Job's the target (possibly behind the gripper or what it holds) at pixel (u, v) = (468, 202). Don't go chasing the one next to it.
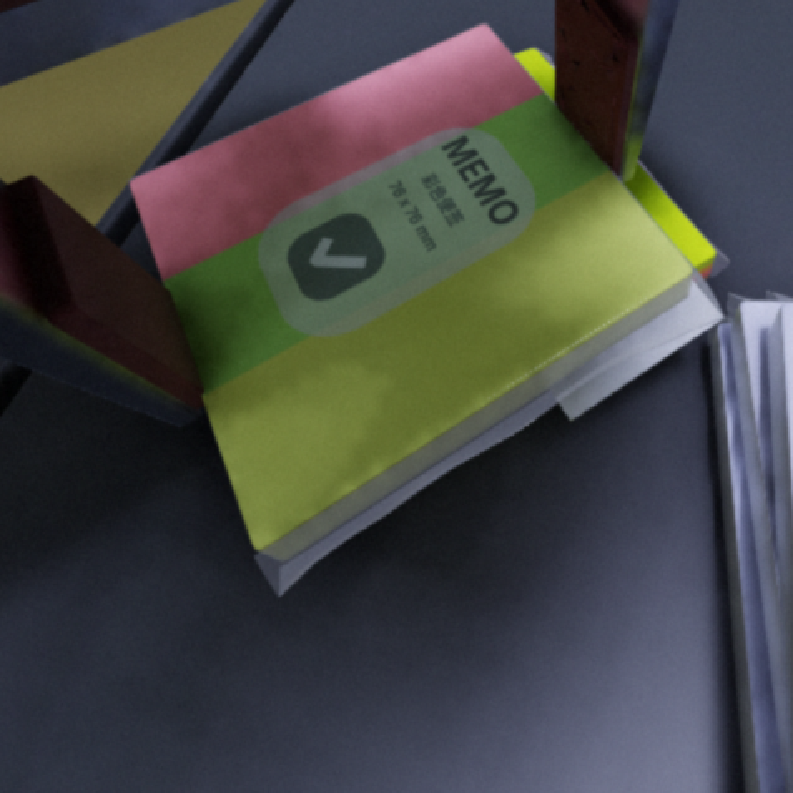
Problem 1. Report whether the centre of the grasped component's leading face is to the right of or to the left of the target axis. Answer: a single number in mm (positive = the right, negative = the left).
-11.9

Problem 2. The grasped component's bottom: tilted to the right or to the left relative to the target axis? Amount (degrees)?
6 degrees right

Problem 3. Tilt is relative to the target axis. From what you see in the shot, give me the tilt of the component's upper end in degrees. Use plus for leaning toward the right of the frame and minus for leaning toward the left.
-6°

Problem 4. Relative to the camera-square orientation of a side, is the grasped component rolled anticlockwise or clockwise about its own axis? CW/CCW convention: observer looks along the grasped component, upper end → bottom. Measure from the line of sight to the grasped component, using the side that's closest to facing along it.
anticlockwise

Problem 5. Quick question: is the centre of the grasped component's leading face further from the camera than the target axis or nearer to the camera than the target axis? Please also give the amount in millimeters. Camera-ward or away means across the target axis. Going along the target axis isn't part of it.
14.9 mm nearer

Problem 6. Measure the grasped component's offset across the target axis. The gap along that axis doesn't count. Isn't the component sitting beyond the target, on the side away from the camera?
No

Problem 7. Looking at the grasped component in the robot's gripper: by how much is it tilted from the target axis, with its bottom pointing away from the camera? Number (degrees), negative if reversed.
3

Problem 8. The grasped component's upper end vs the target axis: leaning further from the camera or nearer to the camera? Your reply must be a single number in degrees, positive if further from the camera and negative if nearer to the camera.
-3

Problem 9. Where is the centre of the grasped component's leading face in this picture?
[416, 252]

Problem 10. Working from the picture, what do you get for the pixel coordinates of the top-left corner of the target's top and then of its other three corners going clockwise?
[224, 156], [536, 43], [723, 251], [359, 459]

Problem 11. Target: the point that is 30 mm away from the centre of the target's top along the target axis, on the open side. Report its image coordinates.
[456, 102]

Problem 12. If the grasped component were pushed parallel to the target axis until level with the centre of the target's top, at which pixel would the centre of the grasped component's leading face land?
[420, 270]

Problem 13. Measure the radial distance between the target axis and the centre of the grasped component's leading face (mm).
19.0
